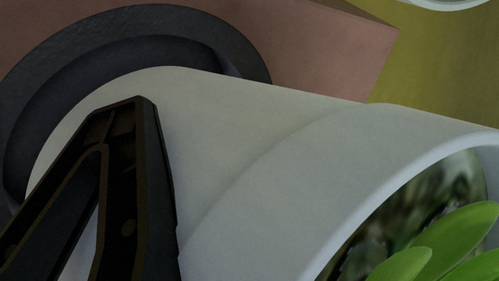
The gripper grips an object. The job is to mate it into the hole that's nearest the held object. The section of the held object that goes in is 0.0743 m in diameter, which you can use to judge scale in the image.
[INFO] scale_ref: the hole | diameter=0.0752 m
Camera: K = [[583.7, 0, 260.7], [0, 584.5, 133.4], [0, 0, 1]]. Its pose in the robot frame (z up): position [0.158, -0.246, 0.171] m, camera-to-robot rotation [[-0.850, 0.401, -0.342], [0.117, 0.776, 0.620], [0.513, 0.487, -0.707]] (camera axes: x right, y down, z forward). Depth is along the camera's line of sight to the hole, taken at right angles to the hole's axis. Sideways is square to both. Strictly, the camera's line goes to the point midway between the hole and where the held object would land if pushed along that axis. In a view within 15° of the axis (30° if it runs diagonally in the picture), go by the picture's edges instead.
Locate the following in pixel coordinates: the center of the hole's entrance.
[141, 157]
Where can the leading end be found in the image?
[149, 188]
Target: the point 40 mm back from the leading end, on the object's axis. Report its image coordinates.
[240, 256]
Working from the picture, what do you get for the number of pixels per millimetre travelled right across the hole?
3.5
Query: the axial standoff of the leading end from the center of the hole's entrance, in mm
12 mm
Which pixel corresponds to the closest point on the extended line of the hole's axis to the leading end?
[157, 178]
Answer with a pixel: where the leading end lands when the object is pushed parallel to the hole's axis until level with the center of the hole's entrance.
[134, 166]
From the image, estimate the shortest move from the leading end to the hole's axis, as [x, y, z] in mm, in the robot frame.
[-2.9, -2.1, 0.0]
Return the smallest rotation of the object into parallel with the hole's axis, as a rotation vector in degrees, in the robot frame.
[-6, 11, 0]
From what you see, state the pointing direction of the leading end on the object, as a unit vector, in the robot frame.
[0.19, 0.10, -0.98]
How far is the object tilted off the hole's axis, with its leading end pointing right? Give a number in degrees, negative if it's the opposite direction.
-12
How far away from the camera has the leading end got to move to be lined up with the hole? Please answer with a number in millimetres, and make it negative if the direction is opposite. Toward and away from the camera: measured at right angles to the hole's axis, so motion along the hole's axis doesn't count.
-1
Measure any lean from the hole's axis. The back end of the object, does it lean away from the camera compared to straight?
No
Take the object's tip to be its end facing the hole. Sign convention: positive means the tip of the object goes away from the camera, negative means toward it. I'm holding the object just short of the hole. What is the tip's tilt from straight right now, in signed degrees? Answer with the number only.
3
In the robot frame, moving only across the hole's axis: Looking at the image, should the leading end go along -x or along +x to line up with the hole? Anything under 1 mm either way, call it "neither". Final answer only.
-x
